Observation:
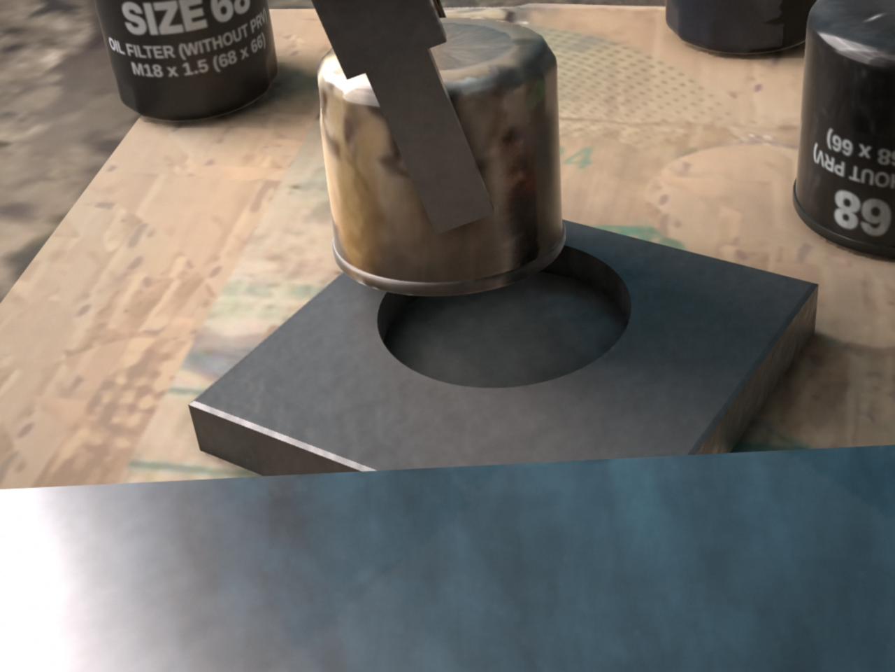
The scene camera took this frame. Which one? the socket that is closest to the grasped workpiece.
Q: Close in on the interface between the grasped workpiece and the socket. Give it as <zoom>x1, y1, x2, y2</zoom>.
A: <zoom>150, 20, 700, 570</zoom>
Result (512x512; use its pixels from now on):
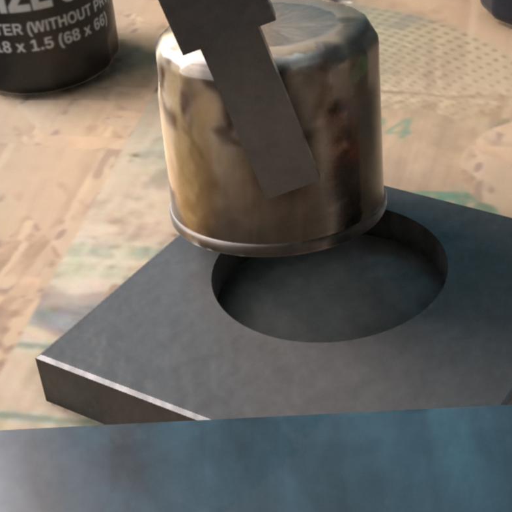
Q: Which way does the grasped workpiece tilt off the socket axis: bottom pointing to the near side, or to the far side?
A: Near side
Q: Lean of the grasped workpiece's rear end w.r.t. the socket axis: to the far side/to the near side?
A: Far side
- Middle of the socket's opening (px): [328, 268]
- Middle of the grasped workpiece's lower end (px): [278, 211]
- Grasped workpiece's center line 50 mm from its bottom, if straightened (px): [263, 66]
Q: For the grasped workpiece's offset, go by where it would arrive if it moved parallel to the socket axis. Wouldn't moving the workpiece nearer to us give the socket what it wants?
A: Yes
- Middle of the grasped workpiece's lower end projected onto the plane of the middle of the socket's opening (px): [281, 241]
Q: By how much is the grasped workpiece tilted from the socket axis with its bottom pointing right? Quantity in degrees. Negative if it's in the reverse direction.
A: -1
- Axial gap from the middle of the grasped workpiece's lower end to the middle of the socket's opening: 11 mm
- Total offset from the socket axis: 22 mm
